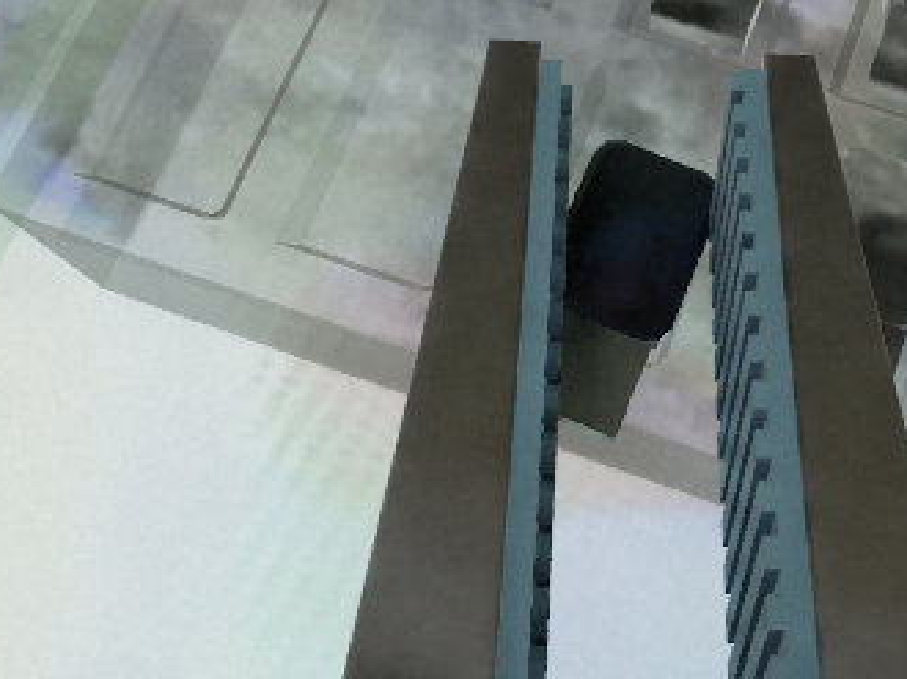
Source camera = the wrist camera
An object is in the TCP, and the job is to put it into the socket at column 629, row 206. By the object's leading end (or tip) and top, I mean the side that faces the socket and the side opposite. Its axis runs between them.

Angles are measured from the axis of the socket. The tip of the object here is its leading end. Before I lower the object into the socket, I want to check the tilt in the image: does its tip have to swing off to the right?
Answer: Yes
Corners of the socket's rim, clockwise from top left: (599, 53), (755, 101), (661, 372), (495, 316)
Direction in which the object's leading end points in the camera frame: [-0.03, 0.29, 0.96]
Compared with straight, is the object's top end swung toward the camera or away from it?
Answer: The top end is swung toward the camera.
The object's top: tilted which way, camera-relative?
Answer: Toward the camera.
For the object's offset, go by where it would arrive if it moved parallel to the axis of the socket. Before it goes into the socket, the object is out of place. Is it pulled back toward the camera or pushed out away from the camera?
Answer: Pulled back
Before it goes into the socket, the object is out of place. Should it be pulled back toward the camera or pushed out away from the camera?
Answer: Pushed out
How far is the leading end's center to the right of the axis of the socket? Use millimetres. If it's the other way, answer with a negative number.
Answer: -2.9
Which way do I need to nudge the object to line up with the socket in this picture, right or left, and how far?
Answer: Right, 2.9 mm
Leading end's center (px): (612, 295)
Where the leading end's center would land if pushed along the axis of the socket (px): (614, 314)
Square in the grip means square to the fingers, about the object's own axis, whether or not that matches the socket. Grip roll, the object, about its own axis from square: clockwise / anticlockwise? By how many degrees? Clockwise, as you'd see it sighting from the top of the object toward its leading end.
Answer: Clockwise, 20°
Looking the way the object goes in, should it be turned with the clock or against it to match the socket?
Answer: Against it
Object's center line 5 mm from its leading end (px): (613, 284)
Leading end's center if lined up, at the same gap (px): (627, 181)
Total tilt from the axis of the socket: 6°
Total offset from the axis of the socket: 13.0 mm
